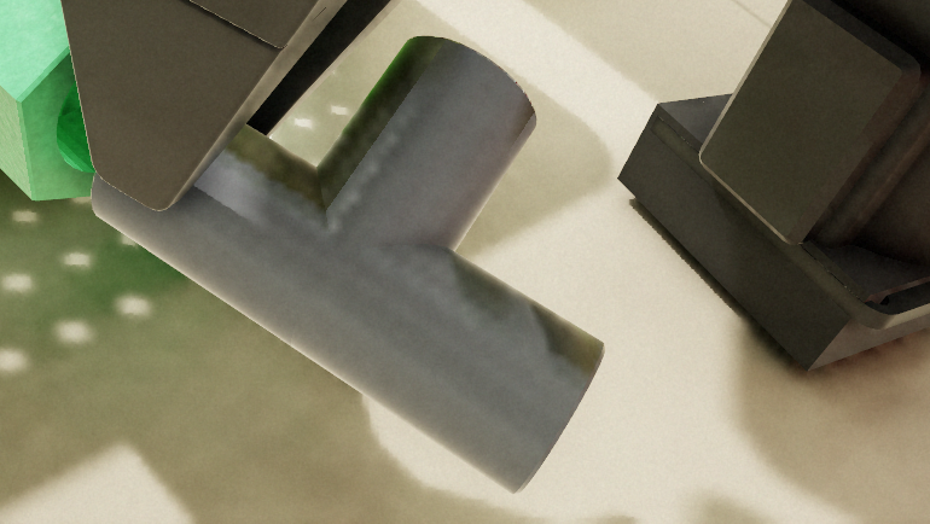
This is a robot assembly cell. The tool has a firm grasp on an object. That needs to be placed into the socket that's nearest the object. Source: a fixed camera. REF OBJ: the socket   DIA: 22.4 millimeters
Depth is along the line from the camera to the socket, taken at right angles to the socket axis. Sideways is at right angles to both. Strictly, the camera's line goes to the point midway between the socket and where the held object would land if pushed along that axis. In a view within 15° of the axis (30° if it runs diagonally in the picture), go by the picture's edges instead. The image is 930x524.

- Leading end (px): (142, 151)
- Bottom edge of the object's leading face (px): (96, 216)
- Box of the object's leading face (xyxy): [88, 82, 190, 217]
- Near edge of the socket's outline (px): (86, 67)
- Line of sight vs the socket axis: 52.4°
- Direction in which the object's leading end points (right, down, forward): [-0.83, -0.51, 0.23]
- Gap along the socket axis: 4.7 mm
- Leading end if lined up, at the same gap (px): (148, 123)
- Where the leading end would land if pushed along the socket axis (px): (121, 132)

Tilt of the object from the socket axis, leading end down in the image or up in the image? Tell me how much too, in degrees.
Down, 8.1°

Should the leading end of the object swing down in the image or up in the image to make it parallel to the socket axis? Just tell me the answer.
Up

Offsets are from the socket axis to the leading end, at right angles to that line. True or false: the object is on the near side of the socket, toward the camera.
False

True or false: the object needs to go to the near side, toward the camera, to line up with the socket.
True

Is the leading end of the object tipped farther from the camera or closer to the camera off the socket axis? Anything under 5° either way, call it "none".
Closer

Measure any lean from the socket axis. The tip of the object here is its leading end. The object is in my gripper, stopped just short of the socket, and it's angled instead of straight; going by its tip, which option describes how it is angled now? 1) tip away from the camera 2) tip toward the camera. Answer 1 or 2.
2
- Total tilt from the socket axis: 13.6°
